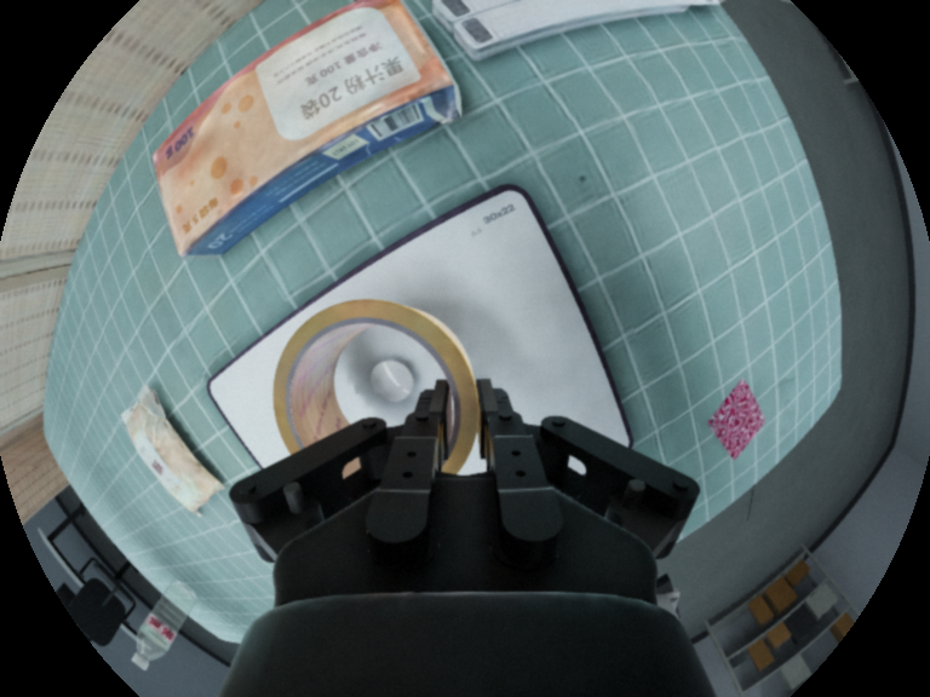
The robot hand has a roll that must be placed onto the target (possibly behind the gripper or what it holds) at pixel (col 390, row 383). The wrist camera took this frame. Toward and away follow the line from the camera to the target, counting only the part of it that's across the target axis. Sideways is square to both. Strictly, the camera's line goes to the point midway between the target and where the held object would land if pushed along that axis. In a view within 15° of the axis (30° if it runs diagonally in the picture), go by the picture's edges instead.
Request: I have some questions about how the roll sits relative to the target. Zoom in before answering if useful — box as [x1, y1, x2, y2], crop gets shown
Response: [270, 300, 520, 550]
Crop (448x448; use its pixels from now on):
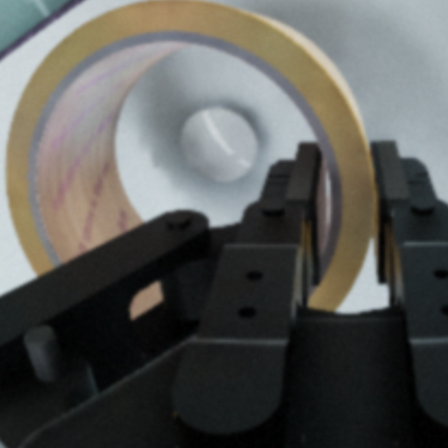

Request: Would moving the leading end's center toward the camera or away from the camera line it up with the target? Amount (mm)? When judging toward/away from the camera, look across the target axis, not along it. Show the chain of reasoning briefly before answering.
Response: Leading end at [221, 155], target at [216, 148]
Gap along the axis ≈ 18.3 mm
Pushed straight on, it lands at [231, 135]
Its miss has a component of 19.1 px toward the camera
Scale that way ≈ 2.52 px/mm
Offset = 19.1 / 2.52 = 7.6 mm
Final answer: 7.6 mm away

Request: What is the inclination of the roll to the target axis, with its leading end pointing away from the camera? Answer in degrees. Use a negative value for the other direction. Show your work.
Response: If it were straight, the roll would be seen about 26° from end-on
It's seen about 16° from end-on
Its rear end leans 26 - 16 = 10° toward the camera, so its leading end points away from the camera
Final answer: +10

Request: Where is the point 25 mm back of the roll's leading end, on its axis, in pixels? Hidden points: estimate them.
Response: [203, 171]

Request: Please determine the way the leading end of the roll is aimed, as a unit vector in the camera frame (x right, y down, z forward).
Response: [-0.01, -0.08, 1.00]

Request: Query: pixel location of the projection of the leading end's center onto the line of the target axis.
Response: [205, 169]
